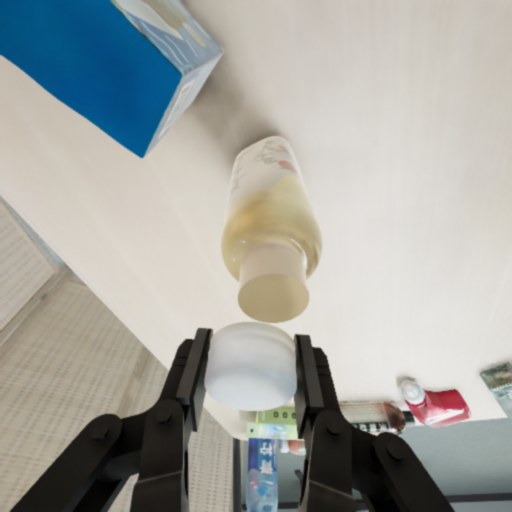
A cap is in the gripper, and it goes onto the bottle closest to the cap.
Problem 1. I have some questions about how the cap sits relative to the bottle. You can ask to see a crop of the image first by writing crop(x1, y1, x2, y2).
crop(180, 260, 370, 450)
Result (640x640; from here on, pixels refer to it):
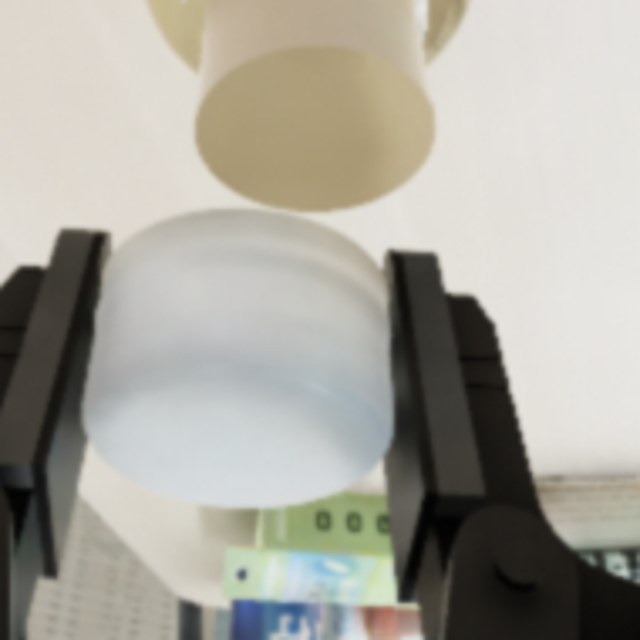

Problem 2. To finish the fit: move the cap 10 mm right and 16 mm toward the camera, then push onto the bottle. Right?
Yes. It's already straight, so go ahead.

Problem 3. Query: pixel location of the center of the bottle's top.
(314, 136)

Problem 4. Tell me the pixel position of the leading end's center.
(243, 297)

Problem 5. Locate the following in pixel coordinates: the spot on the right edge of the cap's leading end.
(388, 300)

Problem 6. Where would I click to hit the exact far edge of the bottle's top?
(311, 213)

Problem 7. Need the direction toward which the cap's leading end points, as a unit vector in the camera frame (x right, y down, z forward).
[0.03, -0.62, 0.78]

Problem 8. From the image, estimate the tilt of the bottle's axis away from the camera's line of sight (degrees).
47 degrees

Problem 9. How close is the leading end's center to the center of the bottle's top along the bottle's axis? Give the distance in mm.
16 mm

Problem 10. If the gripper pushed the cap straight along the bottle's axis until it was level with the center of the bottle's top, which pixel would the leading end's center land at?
(247, 204)

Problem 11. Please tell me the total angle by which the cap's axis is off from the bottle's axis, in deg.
1 degree
